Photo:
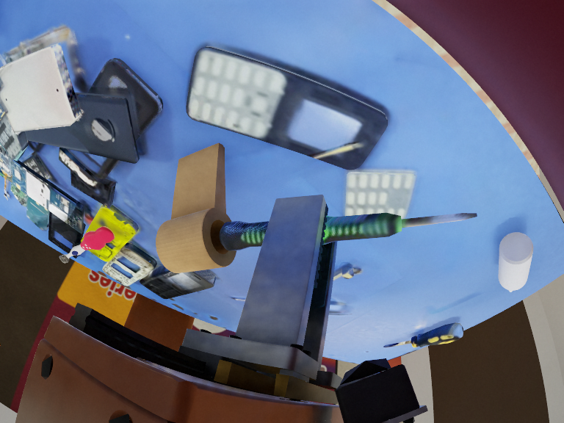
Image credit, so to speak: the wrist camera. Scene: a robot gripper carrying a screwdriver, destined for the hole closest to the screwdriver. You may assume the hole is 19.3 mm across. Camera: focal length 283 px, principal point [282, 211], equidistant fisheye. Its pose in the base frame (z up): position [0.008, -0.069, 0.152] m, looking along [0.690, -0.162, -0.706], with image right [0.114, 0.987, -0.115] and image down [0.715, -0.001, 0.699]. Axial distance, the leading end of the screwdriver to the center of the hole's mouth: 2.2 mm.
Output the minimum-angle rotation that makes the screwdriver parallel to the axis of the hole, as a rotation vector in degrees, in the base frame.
[-5, -1, 5]

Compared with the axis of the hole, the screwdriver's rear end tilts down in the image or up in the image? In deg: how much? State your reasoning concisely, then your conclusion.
Leading end at [224, 236]
50 mm back along its center line: [312, 230]
If it were straight, that would be at [310, 218]
The difference has a component of 12.4 px down in the image
At about 2.07 px/mm, that's 12.4 / 2.07 = 6.0 mm
Its rear end leans asin(6.0 / 50) = 7° that way, so its leading end points up in the image
Answer: down, 7 deg

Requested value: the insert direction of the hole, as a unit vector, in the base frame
[0.30, -0.96, 0.00]

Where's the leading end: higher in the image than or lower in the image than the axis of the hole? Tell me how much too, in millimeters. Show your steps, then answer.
Leading end at [224, 236], hole at [221, 236]
Gap along the axis ≈ 2.2 mm
Pushed straight in, it lands at [221, 237]
Its miss has a component of 0.4 px down in the image
Scale that way ≈ 1.8 px/mm
Offset = 0.4 / 1.8 = 0.2 mm
Answer: lower, 0.2 mm
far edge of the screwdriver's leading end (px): [231, 235]
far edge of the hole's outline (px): [230, 235]
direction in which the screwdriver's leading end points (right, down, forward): [-0.93, 0.09, 0.36]
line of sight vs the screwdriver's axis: 57 deg
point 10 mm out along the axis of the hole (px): [236, 233]
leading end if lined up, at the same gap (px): [224, 236]
